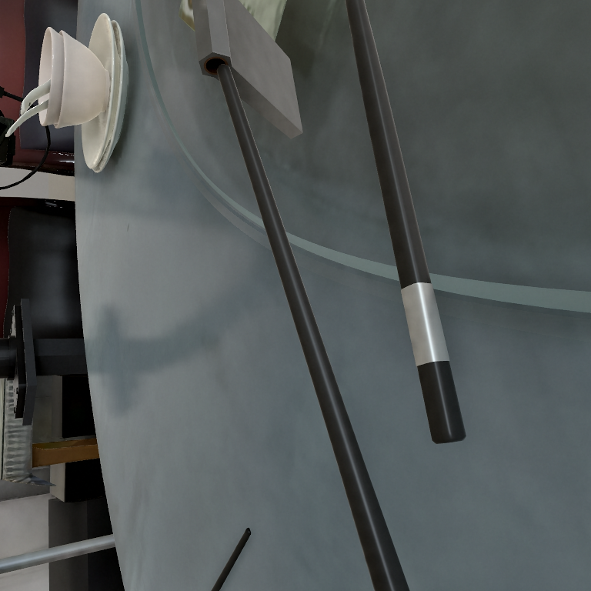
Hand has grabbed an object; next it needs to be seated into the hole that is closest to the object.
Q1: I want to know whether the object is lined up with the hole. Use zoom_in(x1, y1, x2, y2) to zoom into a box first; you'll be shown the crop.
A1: zoom_in(160, 10, 280, 130)
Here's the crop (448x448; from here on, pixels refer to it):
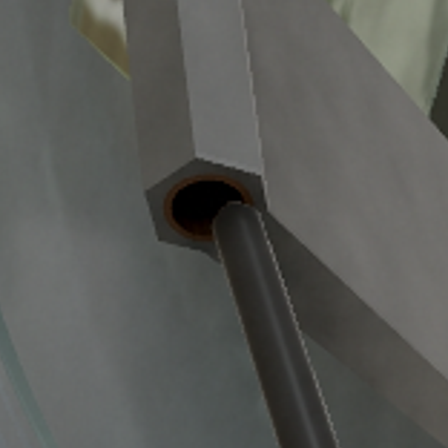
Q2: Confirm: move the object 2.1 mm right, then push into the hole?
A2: No. That move goes the wrong way. Tilt the object's rear end 9° left, pivoting on its leading end. Shift the object 2.1 mm left. Then push it straight in.
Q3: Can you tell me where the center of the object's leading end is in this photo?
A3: [233, 215]
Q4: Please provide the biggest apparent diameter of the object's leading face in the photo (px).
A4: 50
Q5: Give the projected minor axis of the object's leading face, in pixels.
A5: 38
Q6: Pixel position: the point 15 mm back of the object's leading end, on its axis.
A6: [277, 351]
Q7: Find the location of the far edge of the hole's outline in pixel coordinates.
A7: [212, 236]
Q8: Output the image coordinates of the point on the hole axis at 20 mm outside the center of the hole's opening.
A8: [232, 401]
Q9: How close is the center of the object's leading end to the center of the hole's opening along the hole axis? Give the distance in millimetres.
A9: 1.1 mm
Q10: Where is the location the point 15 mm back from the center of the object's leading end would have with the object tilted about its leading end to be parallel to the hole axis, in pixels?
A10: [251, 358]
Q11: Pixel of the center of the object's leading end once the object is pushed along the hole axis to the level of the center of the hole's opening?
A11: [232, 205]
